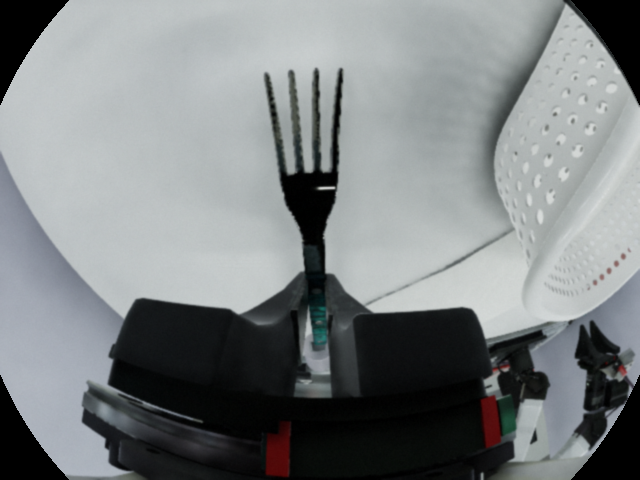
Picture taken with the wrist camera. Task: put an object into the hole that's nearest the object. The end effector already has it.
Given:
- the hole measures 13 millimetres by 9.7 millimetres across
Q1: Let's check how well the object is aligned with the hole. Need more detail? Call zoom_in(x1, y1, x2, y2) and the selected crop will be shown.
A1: zoom_in(260, 290, 360, 390)
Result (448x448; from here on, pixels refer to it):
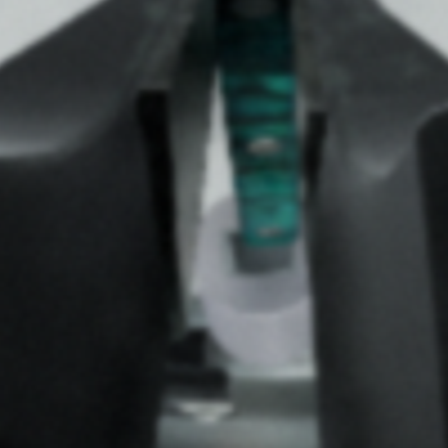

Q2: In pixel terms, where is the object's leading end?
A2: (269, 230)

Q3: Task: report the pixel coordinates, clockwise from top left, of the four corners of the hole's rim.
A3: (227, 232), (287, 228), (290, 269), (229, 273)

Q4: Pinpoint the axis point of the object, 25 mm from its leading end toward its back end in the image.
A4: (266, 189)

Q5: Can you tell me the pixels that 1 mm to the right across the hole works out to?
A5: 4.7

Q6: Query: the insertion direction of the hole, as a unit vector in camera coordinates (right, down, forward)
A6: [0.04, 0.71, 0.70]

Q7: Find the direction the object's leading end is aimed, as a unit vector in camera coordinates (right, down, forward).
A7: [0.03, 0.68, 0.73]

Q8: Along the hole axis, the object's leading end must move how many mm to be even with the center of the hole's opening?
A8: Hard to tell at this size: roughly 0 to 18 mm. A closer look would settle it.

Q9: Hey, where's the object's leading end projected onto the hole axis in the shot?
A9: (258, 247)

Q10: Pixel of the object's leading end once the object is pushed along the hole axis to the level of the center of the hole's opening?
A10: (270, 233)

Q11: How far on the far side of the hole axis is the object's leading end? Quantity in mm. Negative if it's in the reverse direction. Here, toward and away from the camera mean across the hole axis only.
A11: 4

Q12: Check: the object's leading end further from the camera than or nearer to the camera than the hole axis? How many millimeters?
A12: 4 mm further

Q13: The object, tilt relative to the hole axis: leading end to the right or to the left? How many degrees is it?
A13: 0.5° left

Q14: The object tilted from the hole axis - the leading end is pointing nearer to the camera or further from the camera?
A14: further

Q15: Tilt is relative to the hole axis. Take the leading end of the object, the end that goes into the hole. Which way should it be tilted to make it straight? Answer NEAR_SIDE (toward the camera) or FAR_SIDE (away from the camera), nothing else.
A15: NEAR_SIDE
